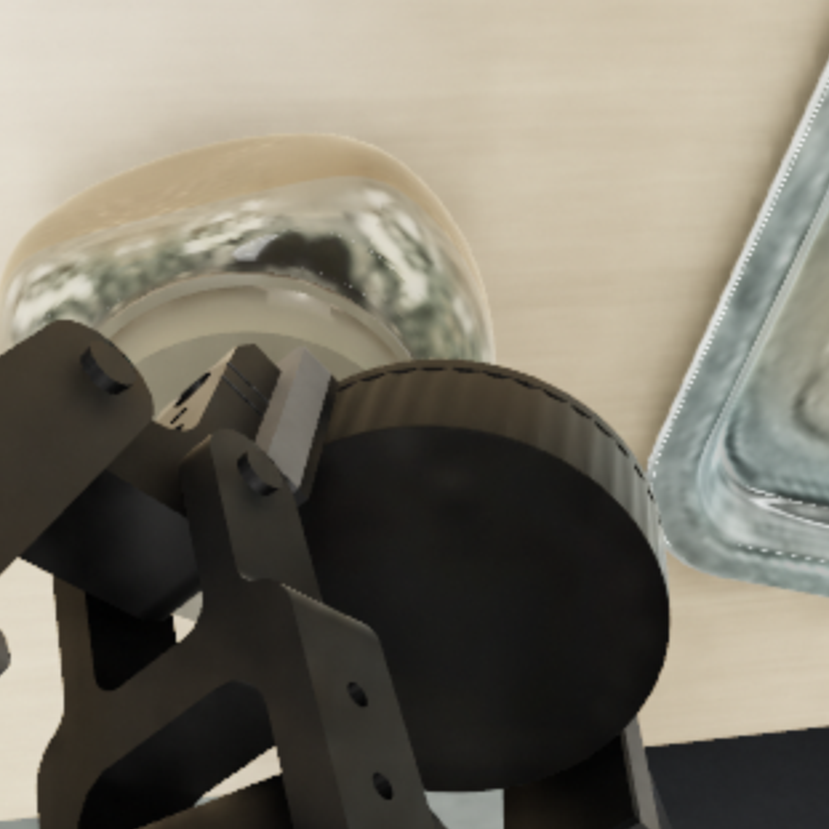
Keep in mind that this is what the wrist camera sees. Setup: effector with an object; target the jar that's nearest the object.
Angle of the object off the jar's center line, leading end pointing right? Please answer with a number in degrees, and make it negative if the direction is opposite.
+12.5
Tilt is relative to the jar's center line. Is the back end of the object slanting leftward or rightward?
It slants leftward.
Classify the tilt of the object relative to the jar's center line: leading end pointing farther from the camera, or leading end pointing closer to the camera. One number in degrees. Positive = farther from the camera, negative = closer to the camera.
+1.5
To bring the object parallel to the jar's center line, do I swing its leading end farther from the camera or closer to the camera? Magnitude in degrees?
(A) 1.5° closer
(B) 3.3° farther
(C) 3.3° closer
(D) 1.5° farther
A
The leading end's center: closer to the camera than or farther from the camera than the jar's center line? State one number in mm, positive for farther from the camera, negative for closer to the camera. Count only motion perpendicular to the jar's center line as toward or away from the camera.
+3.1
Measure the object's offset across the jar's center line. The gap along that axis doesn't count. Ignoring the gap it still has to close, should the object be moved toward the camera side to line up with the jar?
Yes
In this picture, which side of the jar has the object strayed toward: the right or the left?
It has strayed toward the right.
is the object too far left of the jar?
no
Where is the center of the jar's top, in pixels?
(253, 492)
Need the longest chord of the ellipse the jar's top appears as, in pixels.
354
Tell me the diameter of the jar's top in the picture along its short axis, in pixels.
294
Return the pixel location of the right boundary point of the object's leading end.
(662, 553)
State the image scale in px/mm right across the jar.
6.4
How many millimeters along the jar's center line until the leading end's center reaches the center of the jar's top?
18.2 mm
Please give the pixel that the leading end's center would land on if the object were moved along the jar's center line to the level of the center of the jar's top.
(435, 489)
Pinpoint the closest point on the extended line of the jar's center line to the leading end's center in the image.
(253, 558)
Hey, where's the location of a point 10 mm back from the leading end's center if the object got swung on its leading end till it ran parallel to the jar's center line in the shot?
(460, 592)
